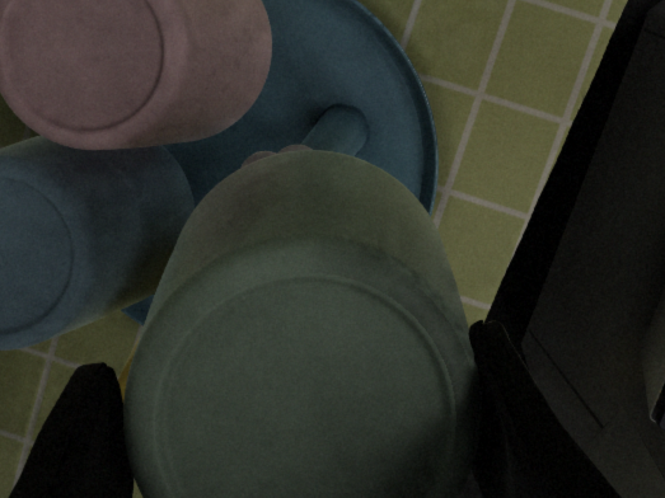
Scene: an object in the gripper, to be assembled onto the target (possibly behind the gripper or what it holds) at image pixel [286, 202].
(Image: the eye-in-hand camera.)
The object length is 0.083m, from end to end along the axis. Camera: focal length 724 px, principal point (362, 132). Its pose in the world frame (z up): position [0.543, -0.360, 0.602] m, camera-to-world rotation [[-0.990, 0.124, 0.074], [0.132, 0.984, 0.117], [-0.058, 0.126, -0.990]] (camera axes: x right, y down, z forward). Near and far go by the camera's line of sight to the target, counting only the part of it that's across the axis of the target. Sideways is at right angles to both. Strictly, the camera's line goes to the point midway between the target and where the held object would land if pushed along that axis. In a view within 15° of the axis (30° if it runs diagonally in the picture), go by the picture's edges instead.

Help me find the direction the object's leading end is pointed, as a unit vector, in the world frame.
[0.12, 0.08, -0.99]

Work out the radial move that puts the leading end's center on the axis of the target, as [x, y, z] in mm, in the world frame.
[5.4, -22.5, 0.0]

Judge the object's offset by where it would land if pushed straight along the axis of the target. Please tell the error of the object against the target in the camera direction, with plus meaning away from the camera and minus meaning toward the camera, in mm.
+15 mm

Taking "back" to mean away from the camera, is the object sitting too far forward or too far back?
too far back

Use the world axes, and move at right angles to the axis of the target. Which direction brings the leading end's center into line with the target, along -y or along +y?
-y

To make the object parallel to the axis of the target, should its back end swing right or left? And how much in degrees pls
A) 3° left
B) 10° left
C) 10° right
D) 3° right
A

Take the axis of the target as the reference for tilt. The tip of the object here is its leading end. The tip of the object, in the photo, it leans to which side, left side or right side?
left

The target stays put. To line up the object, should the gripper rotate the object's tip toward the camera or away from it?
Rotate the tip 8° toward the camera.

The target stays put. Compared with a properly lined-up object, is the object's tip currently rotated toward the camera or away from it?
The tip is rotated 8° away from the camera.

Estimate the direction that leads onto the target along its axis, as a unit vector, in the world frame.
[0.00, 0.00, -1.00]

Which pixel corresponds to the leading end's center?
(310, 291)

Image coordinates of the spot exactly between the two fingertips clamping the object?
(305, 372)

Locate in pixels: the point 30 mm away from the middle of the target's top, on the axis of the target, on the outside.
(265, 230)

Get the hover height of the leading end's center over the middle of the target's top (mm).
12 mm

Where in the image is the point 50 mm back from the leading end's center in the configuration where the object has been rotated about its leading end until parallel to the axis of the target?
(278, 376)

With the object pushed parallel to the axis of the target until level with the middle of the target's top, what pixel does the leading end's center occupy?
(316, 277)

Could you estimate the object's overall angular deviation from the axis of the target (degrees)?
8°
